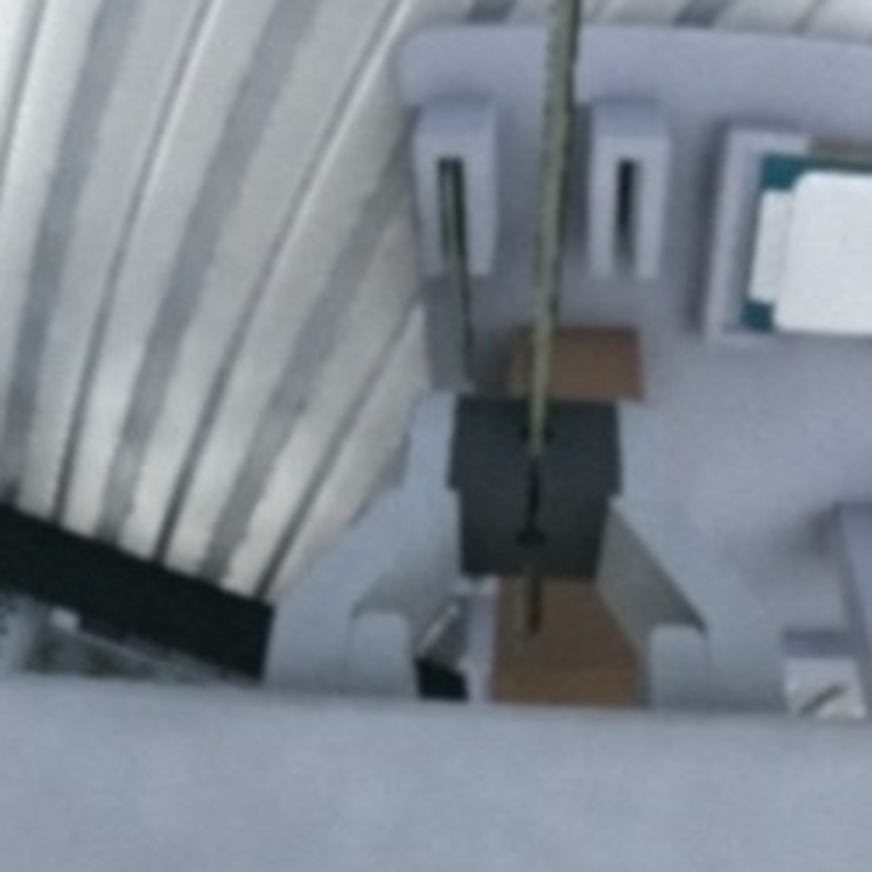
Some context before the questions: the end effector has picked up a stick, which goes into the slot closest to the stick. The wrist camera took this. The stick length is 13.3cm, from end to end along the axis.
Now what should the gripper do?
Tilt the stick's tail end 2° left and 9° away from the camera, pivoting on its leading end. Move the stick 2.3 mm right and 17.0 mm away from the camera. Then guide it straight in.
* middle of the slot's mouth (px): [535, 570]
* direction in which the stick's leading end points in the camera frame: [-0.04, 0.52, 0.85]
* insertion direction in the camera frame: [0.00, 0.65, 0.76]
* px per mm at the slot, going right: 5.1
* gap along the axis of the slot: 9.8 mm
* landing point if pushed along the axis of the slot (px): [524, 639]
